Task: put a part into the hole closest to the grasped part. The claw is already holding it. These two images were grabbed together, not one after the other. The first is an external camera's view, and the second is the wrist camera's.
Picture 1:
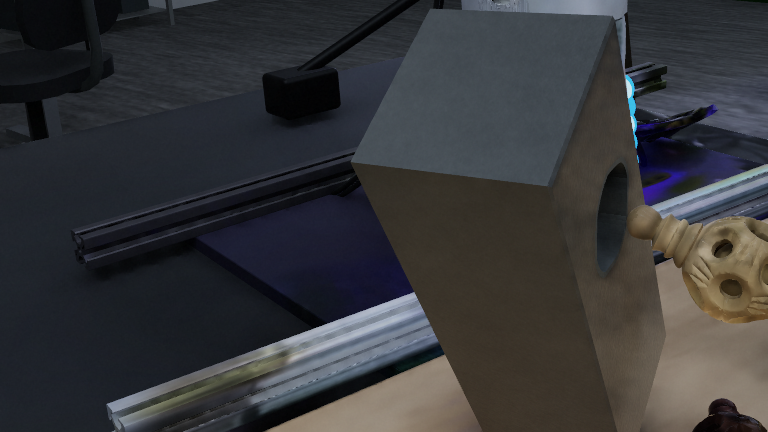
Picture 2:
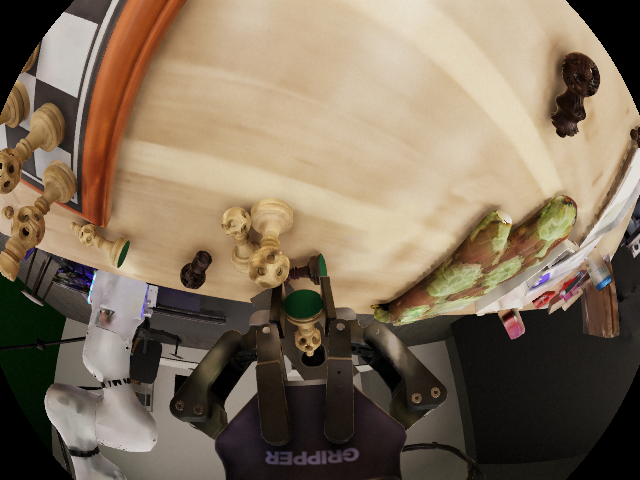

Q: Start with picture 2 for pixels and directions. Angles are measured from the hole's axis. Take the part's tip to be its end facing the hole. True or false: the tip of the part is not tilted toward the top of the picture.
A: True
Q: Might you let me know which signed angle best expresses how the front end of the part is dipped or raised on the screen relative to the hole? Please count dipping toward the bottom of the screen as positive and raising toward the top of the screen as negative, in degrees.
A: +21°
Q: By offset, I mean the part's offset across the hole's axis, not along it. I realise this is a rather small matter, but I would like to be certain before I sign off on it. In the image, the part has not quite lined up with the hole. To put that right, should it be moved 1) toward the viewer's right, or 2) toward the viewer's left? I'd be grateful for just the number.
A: 1
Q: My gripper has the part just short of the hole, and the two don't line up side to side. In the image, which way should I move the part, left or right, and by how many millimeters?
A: Right, 2.6 mm
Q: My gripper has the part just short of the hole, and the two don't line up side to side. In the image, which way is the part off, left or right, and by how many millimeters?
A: Left, 2.6 mm
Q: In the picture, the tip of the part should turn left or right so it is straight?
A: left
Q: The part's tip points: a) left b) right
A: b
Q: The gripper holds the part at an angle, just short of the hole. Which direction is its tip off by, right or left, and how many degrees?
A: Right, 3 degrees
